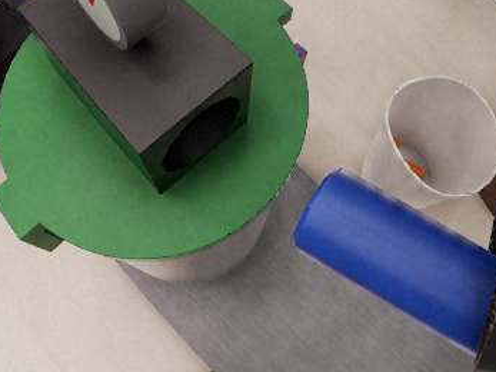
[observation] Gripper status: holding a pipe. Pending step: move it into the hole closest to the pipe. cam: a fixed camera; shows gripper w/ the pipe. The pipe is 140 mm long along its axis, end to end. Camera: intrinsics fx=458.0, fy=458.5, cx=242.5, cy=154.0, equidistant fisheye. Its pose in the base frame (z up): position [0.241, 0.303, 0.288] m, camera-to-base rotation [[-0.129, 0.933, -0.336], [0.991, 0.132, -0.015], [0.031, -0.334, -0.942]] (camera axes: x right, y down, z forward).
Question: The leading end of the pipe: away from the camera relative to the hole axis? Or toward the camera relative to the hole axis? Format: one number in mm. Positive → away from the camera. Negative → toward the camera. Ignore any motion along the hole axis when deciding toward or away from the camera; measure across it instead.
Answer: -8.9
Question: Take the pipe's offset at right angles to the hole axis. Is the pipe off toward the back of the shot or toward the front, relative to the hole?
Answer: Toward the front
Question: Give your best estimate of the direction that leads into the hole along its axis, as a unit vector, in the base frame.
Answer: [-0.64, -0.77, -0.01]
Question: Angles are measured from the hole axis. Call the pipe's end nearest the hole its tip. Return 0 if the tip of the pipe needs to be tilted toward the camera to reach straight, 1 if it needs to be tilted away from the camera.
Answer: 0
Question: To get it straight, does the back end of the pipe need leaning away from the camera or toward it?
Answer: Away from the camera
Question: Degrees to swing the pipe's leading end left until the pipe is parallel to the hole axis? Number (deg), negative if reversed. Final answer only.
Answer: -14
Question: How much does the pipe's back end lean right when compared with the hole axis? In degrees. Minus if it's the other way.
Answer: +14
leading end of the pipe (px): (314, 206)
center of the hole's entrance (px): (201, 135)
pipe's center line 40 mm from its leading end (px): (452, 287)
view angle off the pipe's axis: 80°
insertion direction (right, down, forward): [-0.68, -0.69, 0.23]
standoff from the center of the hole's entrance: 37.1 mm
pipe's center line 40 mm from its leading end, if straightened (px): (423, 317)
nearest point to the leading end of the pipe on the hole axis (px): (293, 229)
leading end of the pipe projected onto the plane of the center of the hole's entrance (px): (215, 106)
